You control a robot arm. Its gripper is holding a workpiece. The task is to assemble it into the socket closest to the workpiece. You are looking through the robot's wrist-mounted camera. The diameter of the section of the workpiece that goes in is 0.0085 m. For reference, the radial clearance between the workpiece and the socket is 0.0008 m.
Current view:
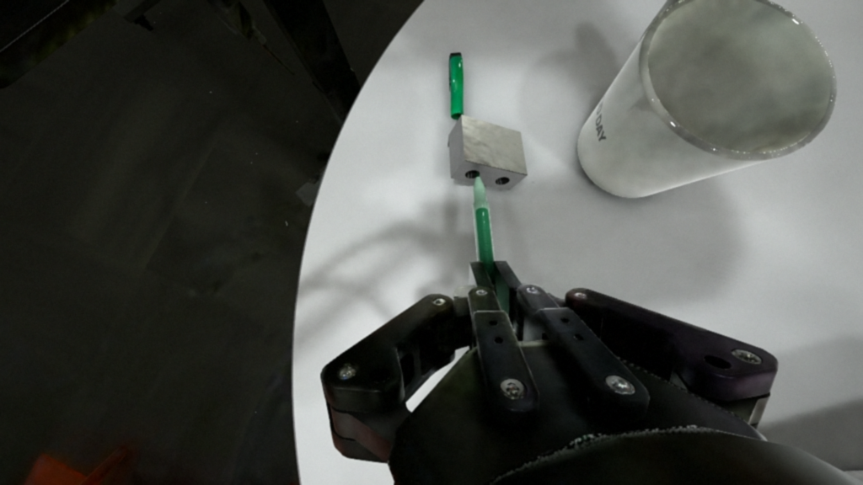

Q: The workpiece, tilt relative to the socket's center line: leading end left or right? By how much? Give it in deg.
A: 0°

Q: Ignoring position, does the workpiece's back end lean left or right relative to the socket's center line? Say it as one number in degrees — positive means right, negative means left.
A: 0

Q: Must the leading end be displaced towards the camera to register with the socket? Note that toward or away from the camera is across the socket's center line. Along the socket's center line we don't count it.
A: no

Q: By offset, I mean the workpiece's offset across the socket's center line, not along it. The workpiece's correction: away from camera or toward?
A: Away from the camera.

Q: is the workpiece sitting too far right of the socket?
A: yes

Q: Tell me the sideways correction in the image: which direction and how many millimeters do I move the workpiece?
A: Left, 3 mm
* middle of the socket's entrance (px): [472, 174]
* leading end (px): [477, 171]
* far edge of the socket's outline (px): [472, 178]
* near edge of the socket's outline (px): [472, 170]
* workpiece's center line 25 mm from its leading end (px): [480, 204]
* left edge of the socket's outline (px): [465, 175]
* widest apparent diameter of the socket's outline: 15 px
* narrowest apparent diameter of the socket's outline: 8 px
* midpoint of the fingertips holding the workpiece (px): [487, 276]
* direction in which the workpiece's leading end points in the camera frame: [-0.03, -0.93, 0.36]

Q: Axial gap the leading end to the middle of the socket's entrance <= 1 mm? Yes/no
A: yes
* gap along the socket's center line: 0 mm
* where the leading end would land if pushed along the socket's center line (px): [477, 171]
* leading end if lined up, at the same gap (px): [472, 174]
